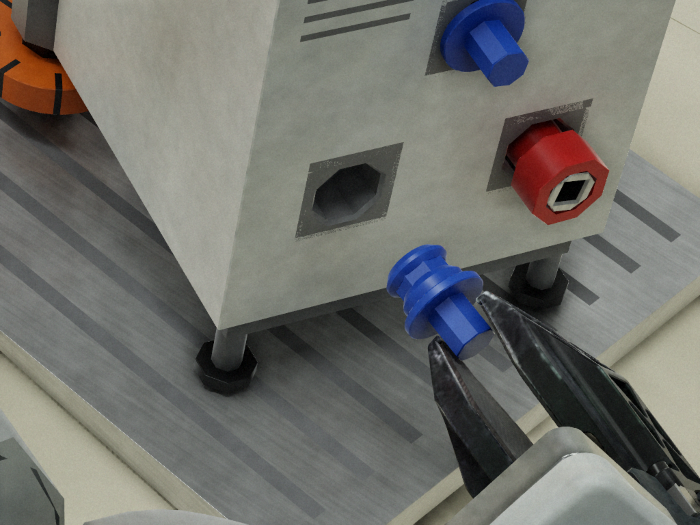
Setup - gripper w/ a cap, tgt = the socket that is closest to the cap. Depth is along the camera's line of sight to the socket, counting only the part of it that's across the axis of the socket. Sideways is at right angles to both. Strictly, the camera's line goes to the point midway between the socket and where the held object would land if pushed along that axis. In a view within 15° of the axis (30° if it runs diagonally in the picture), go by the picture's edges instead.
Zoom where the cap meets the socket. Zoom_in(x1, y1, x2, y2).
zoom_in(250, 60, 560, 370)
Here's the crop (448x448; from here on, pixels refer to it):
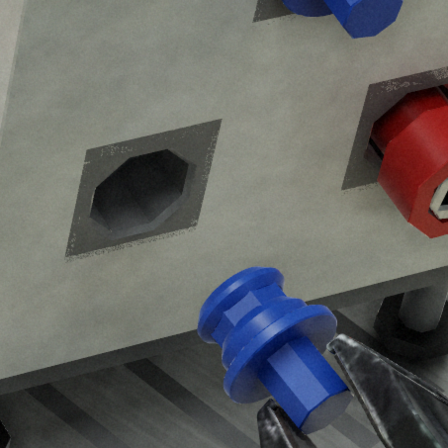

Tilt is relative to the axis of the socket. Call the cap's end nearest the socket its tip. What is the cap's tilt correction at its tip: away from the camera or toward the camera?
The tip needs 12.3° away from the camera.

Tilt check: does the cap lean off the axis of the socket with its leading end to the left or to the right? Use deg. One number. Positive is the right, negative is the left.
-5.2

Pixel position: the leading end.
x=232, y=295

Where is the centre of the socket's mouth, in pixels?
x=141, y=192

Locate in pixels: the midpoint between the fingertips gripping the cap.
x=300, y=377

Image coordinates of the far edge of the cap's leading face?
x=241, y=311

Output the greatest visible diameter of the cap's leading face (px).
98

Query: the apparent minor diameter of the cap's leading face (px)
37

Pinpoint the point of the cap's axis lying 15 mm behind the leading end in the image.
x=282, y=357

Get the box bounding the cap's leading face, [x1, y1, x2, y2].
[192, 260, 272, 328]

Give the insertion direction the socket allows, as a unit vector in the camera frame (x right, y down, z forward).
[-0.44, -0.69, 0.58]

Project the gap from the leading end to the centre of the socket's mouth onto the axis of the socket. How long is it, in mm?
29 mm

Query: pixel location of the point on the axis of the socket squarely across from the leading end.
x=214, y=304

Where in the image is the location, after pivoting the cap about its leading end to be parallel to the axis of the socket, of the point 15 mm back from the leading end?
x=271, y=354

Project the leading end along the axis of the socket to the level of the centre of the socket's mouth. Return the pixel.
x=159, y=183
